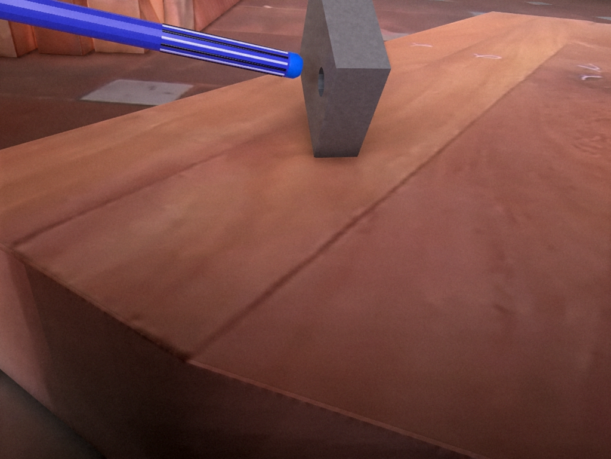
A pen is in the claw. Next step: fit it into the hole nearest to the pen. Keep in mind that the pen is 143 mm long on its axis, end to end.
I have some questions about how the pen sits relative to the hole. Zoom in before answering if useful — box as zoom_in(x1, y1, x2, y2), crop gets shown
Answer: zoom_in(180, 0, 380, 200)
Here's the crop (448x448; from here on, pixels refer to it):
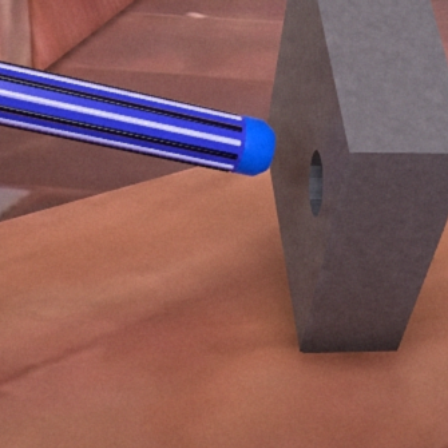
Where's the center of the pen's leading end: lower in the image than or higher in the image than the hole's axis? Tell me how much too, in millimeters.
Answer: 4 mm higher
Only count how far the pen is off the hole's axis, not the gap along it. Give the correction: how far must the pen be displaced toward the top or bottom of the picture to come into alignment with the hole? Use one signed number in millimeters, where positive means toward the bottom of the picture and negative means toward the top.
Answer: +4 mm
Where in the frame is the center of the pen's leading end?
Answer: x=268, y=150
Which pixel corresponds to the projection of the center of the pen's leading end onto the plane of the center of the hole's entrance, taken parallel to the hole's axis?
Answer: x=318, y=151
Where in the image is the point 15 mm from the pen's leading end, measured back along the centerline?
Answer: x=149, y=125
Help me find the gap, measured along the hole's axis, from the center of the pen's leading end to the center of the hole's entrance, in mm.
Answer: 6
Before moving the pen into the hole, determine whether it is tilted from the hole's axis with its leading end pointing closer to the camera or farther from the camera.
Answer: Farther
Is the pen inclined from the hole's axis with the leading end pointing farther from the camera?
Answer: Yes
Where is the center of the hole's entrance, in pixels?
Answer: x=315, y=184
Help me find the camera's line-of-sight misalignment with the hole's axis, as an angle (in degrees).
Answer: 77.6
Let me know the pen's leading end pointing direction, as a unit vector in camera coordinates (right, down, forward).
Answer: [0.94, 0.09, 0.34]
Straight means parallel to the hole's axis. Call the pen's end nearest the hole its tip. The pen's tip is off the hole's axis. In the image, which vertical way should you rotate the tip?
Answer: Up
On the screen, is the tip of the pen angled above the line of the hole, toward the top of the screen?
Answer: No
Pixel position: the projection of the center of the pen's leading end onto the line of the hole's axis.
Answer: x=266, y=183
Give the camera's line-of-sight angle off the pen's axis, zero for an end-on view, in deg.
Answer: 73.3
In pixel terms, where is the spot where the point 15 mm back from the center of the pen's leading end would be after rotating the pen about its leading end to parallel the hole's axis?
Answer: x=146, y=149
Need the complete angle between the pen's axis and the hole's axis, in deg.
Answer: 12.5
